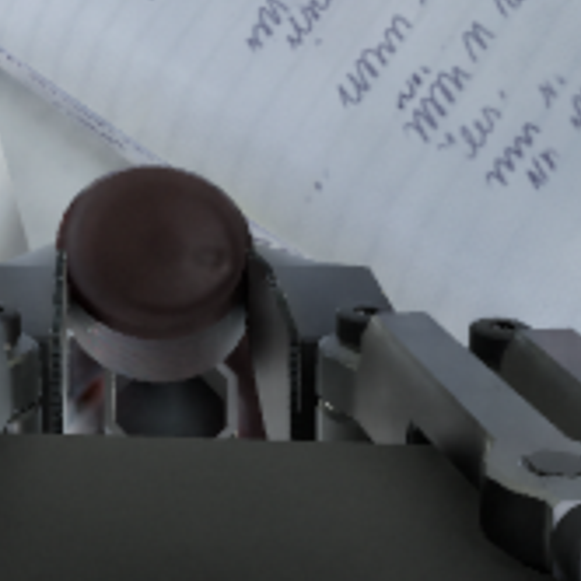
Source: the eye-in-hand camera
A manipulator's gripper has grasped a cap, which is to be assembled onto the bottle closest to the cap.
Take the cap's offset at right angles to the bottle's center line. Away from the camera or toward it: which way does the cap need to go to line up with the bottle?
toward
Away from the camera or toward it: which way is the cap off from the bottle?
away
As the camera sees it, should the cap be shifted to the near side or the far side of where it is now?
the near side
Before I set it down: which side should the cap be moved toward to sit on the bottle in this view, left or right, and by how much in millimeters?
Right, 2.4 millimeters
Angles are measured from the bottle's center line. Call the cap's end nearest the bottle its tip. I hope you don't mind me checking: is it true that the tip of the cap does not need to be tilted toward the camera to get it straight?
Yes
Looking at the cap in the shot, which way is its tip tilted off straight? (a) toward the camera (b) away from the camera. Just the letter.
a
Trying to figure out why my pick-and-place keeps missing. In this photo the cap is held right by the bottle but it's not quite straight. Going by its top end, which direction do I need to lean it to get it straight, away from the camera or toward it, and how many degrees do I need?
Toward the camera, 7°
